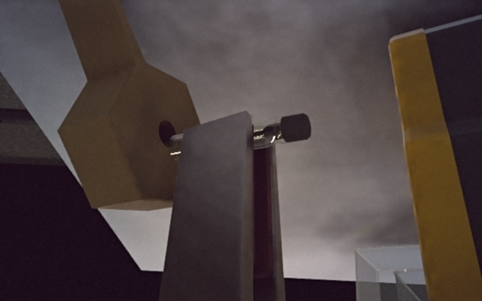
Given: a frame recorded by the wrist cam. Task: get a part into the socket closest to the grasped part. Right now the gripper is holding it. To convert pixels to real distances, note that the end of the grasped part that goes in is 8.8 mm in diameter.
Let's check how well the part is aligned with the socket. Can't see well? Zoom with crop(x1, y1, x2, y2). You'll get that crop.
crop(120, 90, 230, 200)
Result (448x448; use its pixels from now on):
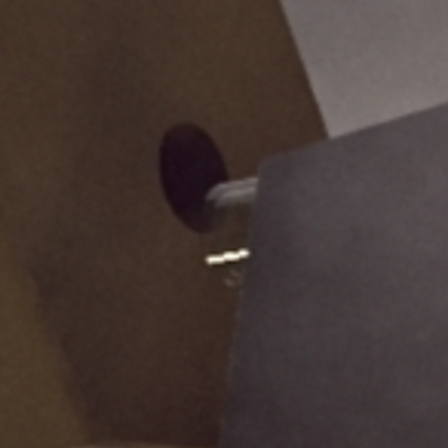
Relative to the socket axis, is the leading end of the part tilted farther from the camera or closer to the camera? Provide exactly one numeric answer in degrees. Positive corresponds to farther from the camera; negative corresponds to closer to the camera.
2
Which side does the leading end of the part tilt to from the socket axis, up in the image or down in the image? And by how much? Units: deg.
Up, 3 degrees
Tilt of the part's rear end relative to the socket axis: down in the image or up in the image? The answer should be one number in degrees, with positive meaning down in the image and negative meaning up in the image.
3
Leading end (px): x=227, y=236
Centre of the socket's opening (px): x=195, y=177
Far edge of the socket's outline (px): x=227, y=170
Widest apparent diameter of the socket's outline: 115 px
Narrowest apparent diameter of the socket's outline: 67 px
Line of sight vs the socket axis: 55 degrees
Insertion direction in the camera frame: [-0.88, 0.19, 0.44]
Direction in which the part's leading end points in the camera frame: [-0.88, 0.13, 0.46]
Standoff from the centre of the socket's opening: 2.1 mm
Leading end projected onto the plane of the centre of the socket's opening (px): x=207, y=241
